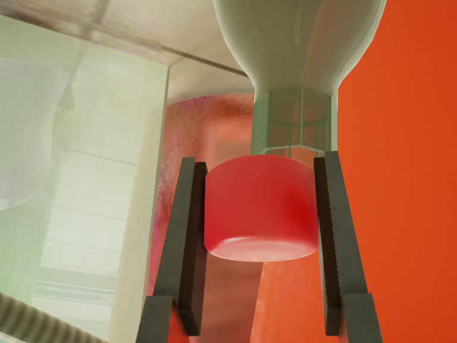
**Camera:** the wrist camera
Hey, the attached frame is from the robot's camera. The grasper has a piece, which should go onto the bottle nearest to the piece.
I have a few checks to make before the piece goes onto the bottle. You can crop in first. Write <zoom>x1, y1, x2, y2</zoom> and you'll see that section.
<zoom>180, 50, 410, 280</zoom>
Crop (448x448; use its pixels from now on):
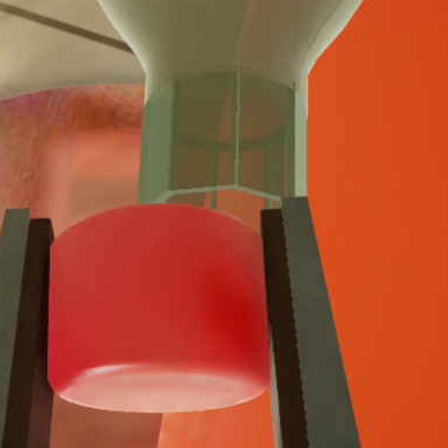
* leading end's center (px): [156, 240]
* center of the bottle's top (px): [221, 220]
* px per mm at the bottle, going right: 6.6
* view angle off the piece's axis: 69°
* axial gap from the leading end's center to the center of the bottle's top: 6 mm
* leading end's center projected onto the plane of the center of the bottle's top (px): [158, 205]
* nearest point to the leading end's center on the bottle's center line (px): [220, 255]
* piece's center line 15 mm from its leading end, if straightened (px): [151, 338]

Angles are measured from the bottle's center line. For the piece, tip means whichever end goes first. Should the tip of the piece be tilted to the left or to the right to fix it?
The tip should be tilted to the right.

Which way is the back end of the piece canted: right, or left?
It's canted right.

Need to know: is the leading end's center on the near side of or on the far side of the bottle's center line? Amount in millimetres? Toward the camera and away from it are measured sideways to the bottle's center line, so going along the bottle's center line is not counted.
5 mm to the near side

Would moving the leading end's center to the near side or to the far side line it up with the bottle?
far side
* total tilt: 4°
